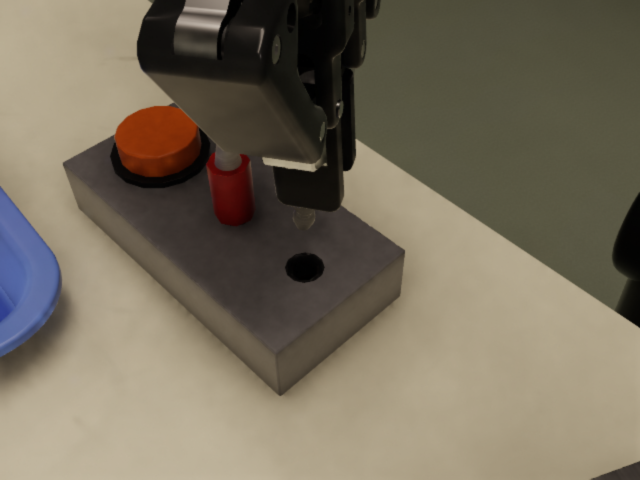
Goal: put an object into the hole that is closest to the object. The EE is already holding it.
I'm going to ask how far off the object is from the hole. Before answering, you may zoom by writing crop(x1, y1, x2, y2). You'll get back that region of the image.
crop(250, 200, 360, 310)
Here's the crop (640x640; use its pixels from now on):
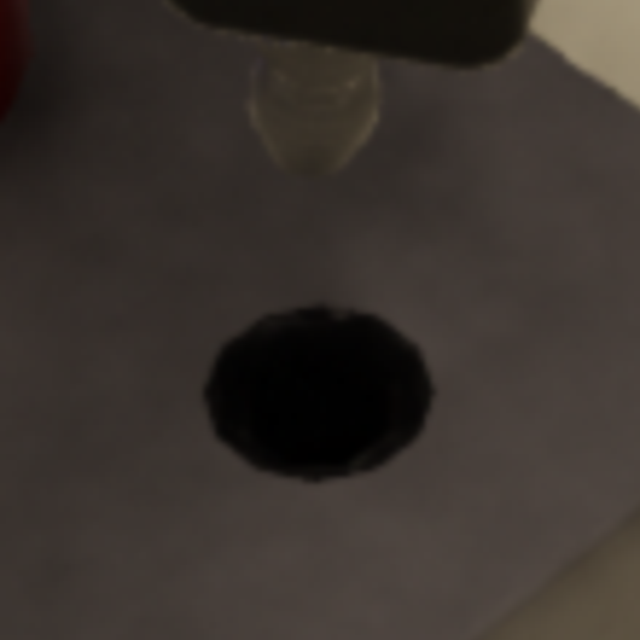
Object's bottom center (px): [309, 150]
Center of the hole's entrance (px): [318, 392]
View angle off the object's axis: 42°
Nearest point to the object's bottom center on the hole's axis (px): [308, 149]
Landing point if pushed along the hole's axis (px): [319, 392]
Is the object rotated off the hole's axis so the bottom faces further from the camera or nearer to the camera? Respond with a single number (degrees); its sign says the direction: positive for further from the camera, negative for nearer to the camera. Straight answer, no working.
2
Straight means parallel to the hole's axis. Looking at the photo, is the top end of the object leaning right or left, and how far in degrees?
Right, 5°
